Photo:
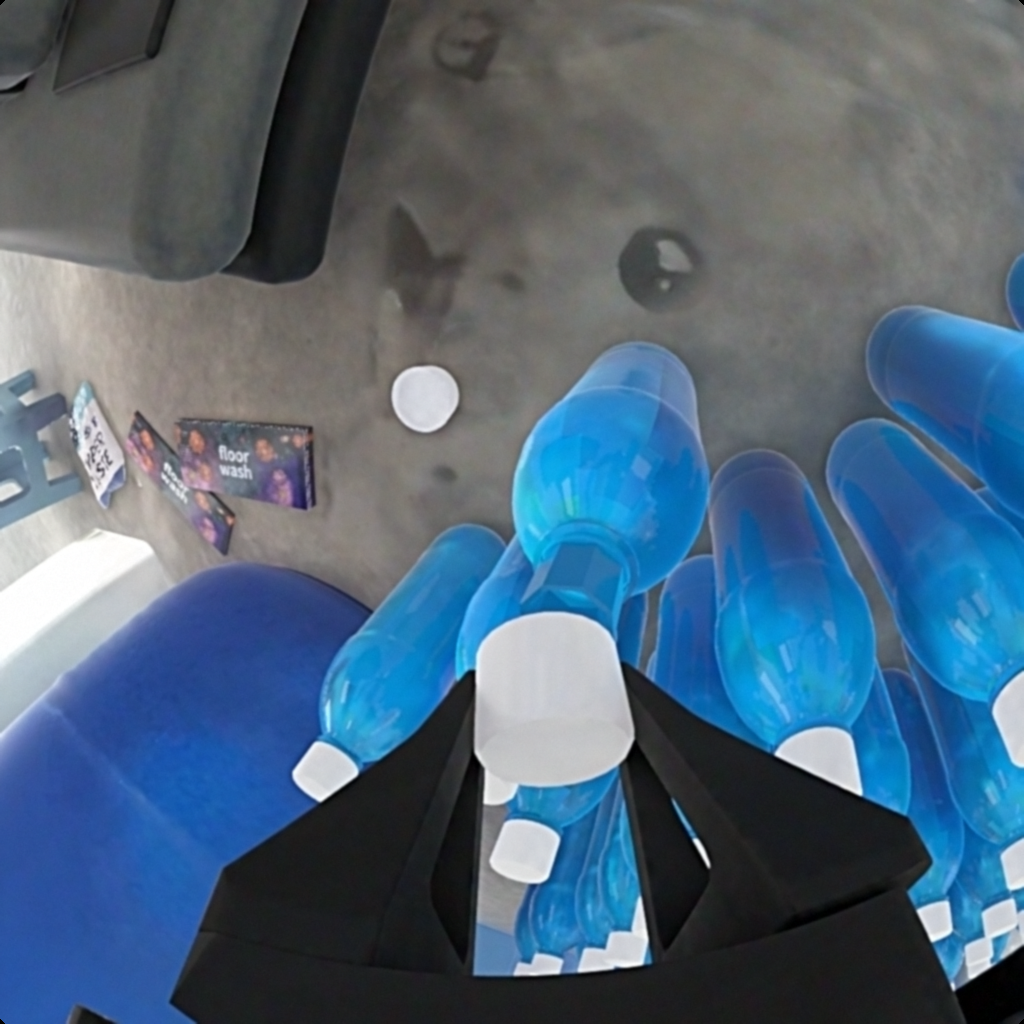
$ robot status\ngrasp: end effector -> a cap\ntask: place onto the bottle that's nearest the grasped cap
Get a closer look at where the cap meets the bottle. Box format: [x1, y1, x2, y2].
[360, 430, 710, 780]
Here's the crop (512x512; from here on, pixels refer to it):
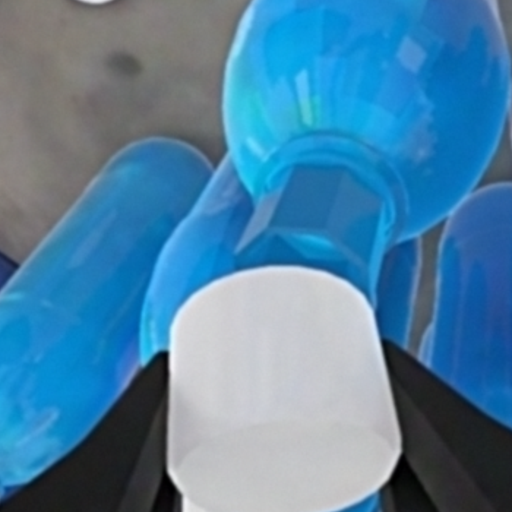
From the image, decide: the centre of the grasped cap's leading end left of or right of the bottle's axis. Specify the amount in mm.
Left, 1.3 mm
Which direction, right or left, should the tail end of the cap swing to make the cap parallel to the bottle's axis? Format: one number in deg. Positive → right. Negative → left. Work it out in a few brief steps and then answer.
Leading end at [273, 337]
20 mm back along its center line: [284, 451]
If it were straight, that would be at [233, 438]
The difference has a component of 51.6 px right
At about 7.57 px/mm, that's 51.6 / 7.57 = 6.8 mm
Its tail end leans asin(6.8 / 20) = 20° that way, so its leading end points left
Answer: -20
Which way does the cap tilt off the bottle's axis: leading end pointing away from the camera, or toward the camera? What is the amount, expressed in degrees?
Toward, 2 deg
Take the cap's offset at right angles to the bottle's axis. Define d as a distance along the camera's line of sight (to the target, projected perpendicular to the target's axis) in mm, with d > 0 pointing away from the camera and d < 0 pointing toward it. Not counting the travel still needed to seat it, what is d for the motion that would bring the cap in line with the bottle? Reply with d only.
3.5
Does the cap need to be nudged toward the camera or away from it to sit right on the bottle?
Away from it
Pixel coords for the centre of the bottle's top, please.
[301, 284]
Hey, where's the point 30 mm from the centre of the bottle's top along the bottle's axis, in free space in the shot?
[253, 414]
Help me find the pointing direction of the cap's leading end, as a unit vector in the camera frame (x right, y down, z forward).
[-0.03, -0.55, 0.83]
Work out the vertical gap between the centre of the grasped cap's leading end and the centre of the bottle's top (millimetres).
17.7 mm
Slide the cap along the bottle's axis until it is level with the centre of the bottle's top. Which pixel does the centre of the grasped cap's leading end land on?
[299, 266]
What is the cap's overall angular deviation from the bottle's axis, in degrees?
20 deg
